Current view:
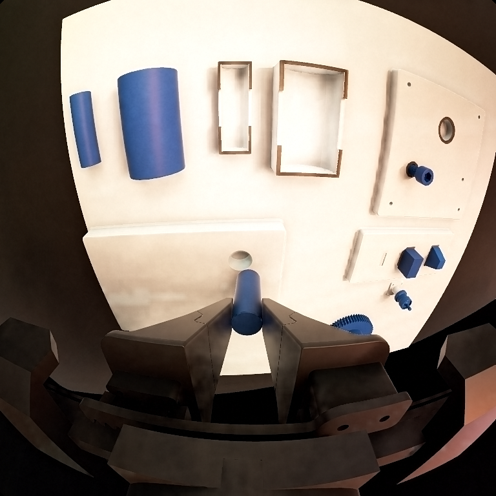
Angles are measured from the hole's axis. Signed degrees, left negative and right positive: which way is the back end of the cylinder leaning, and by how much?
-4°
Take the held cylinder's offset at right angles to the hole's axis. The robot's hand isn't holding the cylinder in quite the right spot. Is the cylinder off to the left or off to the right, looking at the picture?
It's off to the right.
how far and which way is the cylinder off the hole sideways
4.6 mm right
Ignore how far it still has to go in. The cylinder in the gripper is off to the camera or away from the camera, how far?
Away from the camera, 7.9 mm.
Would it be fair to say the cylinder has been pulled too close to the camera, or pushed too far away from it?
pushed
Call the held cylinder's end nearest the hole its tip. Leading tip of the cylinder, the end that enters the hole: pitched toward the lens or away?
Away
